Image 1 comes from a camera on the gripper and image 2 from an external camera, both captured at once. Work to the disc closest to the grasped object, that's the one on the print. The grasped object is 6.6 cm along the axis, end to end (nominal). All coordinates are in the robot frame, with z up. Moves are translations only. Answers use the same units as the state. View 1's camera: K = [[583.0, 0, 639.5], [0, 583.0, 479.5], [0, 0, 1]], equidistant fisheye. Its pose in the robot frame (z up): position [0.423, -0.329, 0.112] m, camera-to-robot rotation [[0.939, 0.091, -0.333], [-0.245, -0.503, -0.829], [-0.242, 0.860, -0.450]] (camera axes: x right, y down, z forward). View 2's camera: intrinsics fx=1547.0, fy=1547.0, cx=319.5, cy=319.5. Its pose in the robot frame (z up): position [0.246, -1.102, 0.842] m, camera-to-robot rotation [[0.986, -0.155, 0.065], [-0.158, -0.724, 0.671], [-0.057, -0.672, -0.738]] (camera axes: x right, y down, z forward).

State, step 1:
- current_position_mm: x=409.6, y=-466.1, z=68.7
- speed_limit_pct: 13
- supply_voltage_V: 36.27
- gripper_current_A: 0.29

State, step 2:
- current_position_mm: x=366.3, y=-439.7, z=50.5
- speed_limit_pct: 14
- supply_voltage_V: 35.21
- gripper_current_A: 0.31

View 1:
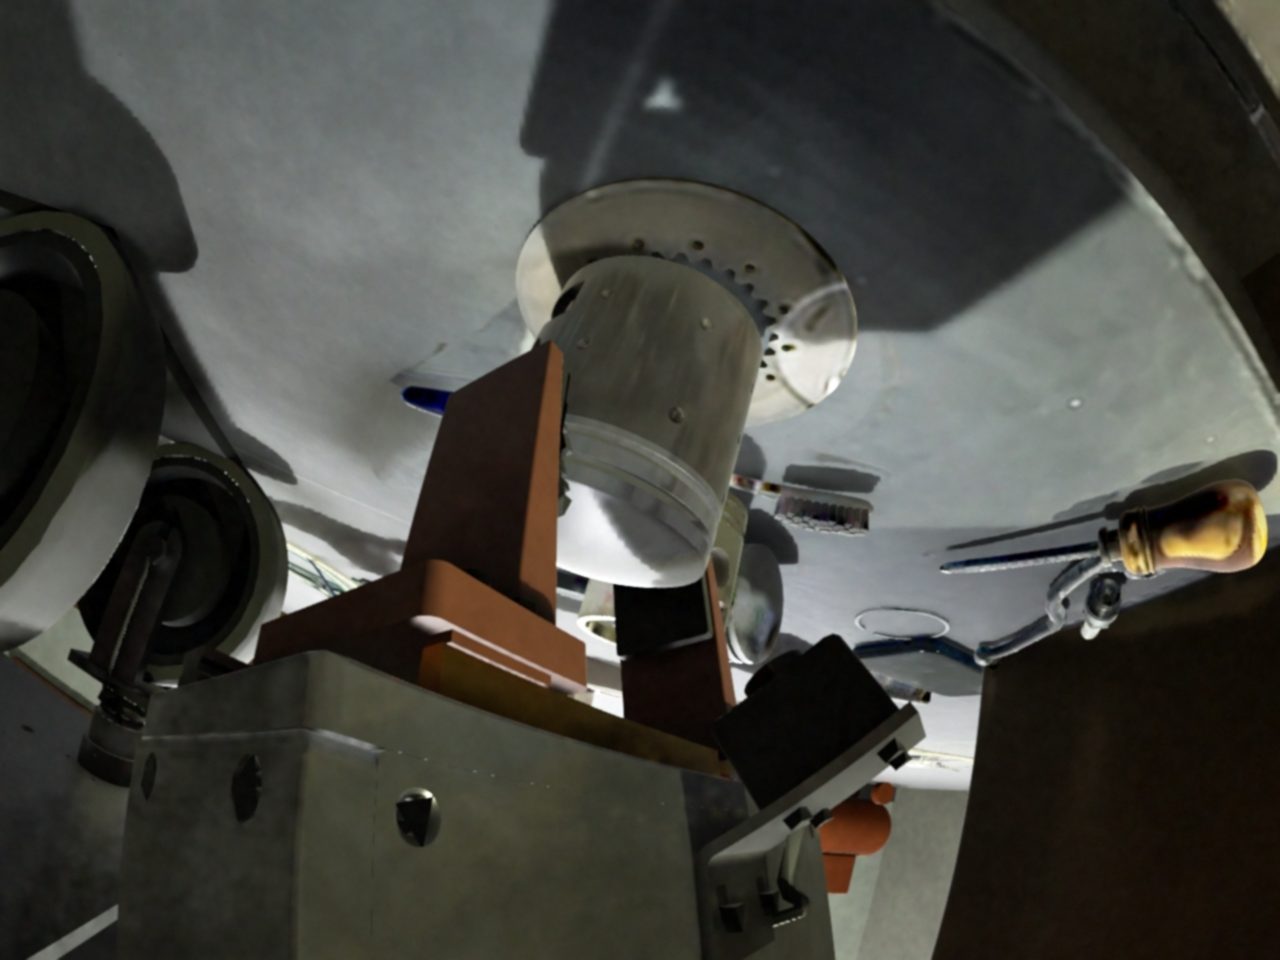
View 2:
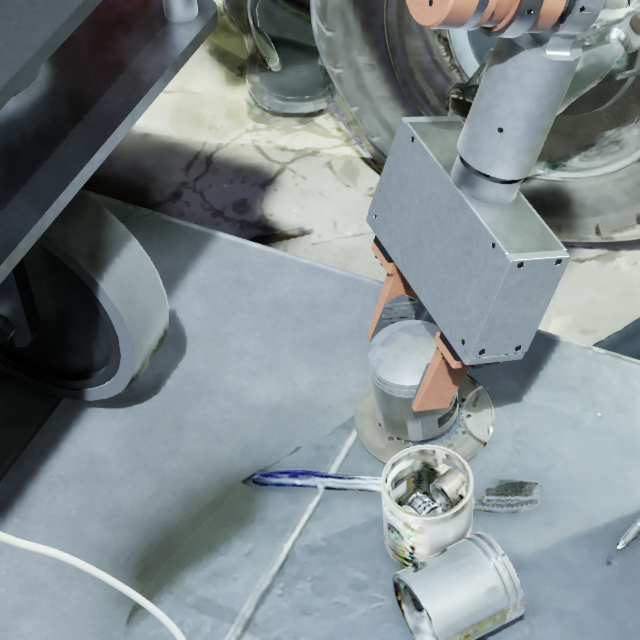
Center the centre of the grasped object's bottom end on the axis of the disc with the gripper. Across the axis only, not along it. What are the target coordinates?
x=370.5, y=-442.9, z=50.5
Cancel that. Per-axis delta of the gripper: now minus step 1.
x=-43.3, y=26.4, z=-18.2
